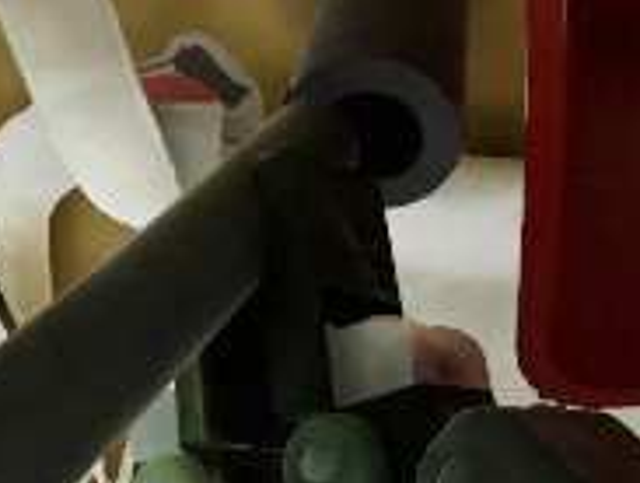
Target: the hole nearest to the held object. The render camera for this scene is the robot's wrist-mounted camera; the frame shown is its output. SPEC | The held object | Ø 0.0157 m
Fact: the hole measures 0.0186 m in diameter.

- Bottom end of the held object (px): (318, 139)
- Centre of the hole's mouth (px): (370, 137)
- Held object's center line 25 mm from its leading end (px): (256, 203)
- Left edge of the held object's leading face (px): (276, 123)
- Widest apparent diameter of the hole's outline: 109 px
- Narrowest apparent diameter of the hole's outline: 88 px
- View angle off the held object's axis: 31°
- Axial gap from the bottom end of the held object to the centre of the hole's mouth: 4.9 mm
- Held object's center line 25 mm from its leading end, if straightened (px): (289, 232)
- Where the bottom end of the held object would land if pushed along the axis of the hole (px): (323, 123)

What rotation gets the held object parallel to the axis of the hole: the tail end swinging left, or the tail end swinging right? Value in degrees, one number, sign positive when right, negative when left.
+13

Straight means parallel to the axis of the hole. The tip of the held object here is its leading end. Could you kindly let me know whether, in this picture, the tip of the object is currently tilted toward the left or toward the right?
The tip is tilted toward the right.

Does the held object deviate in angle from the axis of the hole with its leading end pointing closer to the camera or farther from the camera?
Farther

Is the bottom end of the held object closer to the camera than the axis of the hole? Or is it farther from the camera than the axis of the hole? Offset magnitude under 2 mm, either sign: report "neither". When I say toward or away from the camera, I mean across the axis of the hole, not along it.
neither

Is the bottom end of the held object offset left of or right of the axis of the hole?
Left

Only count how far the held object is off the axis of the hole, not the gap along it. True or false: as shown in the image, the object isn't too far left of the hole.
False
